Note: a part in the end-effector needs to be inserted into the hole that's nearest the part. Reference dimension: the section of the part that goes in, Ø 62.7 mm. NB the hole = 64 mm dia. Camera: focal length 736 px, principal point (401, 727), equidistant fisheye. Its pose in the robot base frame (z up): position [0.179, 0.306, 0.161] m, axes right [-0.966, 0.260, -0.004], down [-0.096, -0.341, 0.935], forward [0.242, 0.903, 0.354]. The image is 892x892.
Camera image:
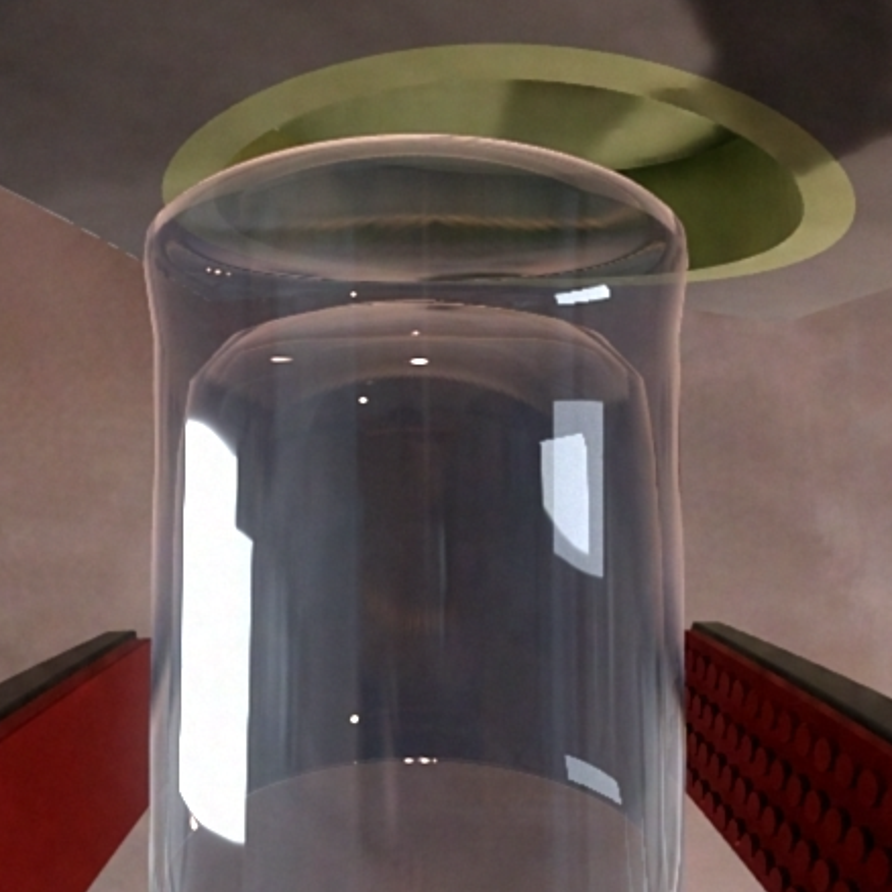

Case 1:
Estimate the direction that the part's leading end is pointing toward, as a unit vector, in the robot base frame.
[0.01, 0.00, -1.00]
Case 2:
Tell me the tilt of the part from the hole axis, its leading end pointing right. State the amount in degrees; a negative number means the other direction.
0
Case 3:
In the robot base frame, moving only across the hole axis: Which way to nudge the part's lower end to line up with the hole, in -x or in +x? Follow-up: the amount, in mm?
-x, 11.5 mm
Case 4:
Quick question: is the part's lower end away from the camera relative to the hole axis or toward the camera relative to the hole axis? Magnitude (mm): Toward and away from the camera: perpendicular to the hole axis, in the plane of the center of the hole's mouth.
Away, 5.9 mm
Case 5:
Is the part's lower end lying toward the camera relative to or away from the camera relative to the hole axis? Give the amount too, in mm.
Away, 5.9 mm
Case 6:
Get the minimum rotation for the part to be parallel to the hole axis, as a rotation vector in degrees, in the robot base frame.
[0, 0, 0]
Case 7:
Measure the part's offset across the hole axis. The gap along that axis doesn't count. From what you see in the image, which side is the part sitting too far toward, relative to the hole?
The left
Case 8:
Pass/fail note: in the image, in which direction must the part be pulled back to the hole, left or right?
Right
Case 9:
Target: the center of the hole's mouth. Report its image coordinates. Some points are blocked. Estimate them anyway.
(509, 211)
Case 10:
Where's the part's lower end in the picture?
(416, 231)
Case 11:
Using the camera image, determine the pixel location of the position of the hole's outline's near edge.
(535, 79)
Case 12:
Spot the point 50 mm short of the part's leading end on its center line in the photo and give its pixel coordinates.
(417, 631)
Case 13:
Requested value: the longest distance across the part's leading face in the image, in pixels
532 px
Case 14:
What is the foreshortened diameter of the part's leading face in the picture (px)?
161 px
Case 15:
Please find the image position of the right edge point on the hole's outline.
(779, 244)
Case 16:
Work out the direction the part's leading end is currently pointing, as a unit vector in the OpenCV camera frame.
[0.00, -0.93, -0.36]
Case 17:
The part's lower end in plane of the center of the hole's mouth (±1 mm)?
Yes
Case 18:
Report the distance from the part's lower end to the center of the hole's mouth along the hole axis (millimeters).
0.7 mm
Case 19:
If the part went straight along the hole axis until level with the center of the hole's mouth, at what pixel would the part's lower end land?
(416, 225)
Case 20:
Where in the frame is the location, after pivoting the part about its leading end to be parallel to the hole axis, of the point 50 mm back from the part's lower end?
(414, 631)
